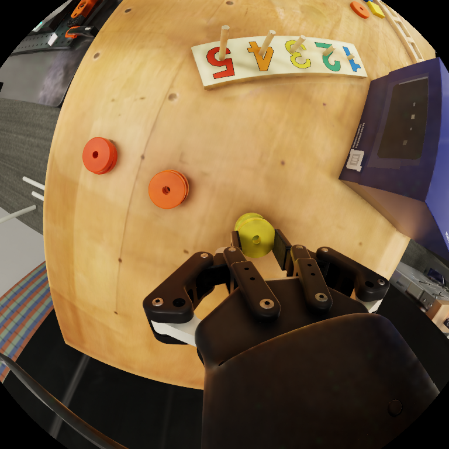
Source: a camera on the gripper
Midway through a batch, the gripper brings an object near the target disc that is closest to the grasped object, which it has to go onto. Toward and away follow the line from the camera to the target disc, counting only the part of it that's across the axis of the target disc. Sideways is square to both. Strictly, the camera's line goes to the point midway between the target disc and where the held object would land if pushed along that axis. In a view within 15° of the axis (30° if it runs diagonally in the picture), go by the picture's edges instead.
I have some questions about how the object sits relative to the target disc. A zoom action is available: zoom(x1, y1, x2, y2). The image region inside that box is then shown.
zoom(200, 180, 300, 280)
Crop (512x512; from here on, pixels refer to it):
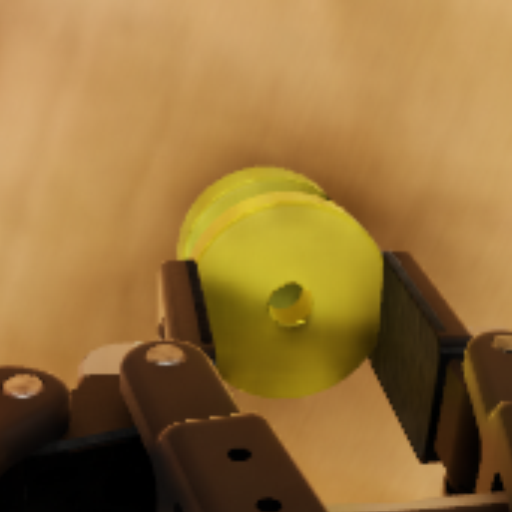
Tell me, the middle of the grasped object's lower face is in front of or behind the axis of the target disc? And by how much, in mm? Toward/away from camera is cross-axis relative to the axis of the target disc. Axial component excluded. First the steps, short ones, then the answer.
Leading end at (281,288), target disc at (269,261)
Gap along the axis ≈ 21.7 mm
Pushed straight on, it lands at (258,249)
Its miss has a component of 16.4 px toward the viewer
Scale that way ≈ 4.52 px/mm
Offset = 16.4 / 4.52 = 3.6 mm
Answer: 3.6 mm in front
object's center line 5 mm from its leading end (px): (286,297)
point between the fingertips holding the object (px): (283,302)
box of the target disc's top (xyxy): [183, 177, 352, 341]
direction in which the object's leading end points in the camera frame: [-0.01, -0.24, 0.97]
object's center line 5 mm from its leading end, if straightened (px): (287,299)
